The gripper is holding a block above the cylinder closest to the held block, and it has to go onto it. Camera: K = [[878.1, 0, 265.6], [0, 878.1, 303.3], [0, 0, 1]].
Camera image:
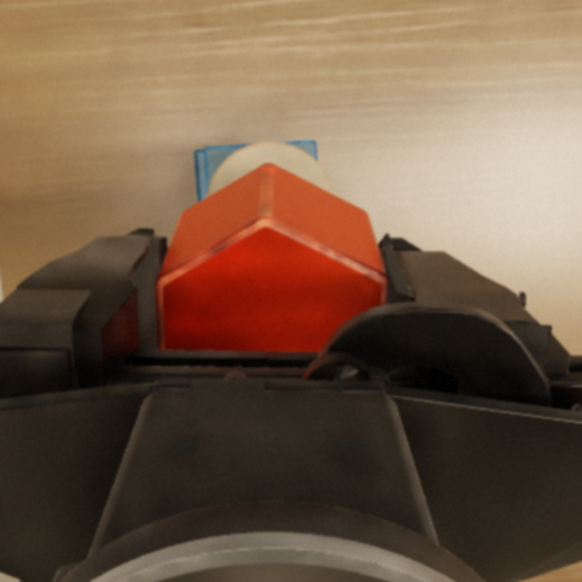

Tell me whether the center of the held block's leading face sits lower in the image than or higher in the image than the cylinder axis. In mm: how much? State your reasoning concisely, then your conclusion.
Leading end at (273, 262), cylinder at (270, 208)
Gap along the axis ≈ 15.8 mm
Pushed straight on, it lands at (269, 254)
Its miss has a component of 46.7 px toward the bottom of the picture
Scale that way ≈ 4.48 px/mm
Offset = 46.7 / 4.48 = 10.4 mm
=> Lower, 10.4 mm

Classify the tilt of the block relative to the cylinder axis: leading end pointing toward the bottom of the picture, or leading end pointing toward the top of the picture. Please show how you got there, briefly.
Leading end at (273, 262)
30 mm back along its center line: (270, 318)
If it were straight, that would be at (281, 281)
The difference has a component of 37.8 px toward the bottom of the picture
At about 5.69 px/mm, that's 37.8 / 5.69 = 6.6 mm
Its back end leans asin(6.6 / 30) = 13° that way, so its leading end points toward the top of the picture
=> Up

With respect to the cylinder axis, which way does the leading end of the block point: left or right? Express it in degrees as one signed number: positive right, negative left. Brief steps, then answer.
Leading end at (273, 262)
30 mm back along its center line: (270, 318)
If it were straight, that would be at (281, 281)
The difference has a component of 11.0 px left
At about 5.75 px/mm, that's 11.0 / 5.75 = 1.9 mm
Its back end leans asin(1.9 / 30) = 4° that way, so its leading end points right
=> 4

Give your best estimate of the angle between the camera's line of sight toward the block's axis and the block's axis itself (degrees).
19°

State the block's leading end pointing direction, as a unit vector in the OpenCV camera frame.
[0.03, -0.37, 0.93]
